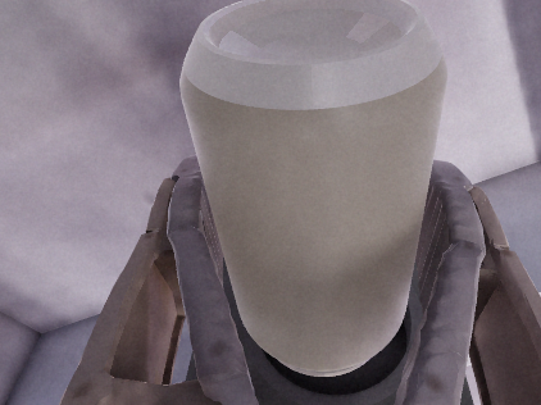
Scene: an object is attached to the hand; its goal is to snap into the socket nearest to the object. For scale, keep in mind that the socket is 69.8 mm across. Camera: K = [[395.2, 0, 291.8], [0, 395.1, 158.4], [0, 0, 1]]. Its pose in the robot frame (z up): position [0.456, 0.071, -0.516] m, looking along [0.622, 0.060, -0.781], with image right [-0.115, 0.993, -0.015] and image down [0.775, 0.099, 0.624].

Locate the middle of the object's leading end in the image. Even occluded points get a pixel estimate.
(321, 310)

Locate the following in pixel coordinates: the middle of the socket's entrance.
(331, 311)

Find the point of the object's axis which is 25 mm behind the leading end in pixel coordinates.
(320, 273)

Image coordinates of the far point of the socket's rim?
(329, 249)

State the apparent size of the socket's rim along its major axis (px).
157

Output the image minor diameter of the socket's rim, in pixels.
144

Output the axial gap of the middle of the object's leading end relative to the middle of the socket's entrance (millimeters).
12.8

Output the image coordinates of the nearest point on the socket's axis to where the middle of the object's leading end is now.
(331, 295)

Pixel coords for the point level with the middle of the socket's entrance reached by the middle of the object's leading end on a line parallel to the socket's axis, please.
(322, 326)

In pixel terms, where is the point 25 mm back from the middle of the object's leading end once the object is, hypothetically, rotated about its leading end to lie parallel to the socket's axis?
(320, 274)

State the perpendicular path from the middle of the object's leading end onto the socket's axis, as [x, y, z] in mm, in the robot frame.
[-0.8, 4.5, -7.0]

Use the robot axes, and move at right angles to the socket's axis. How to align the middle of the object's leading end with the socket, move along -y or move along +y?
+y

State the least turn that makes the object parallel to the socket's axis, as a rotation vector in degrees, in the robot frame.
[0, 2, 0]

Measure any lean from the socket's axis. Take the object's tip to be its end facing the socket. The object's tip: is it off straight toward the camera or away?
Toward, by 2°.

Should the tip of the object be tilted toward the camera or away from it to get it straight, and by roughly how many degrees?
Away from the camera, 2°

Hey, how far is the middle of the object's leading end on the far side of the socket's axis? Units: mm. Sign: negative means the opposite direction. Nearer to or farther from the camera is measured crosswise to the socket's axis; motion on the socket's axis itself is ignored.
-7.1

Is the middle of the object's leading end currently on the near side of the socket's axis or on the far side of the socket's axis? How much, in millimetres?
7.1 mm to the near side

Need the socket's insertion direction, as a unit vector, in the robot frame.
[0.98, 0.18, 0.00]

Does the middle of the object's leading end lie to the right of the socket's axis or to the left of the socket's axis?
left

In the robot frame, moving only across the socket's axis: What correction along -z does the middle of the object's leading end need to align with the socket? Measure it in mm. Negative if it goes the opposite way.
7.0
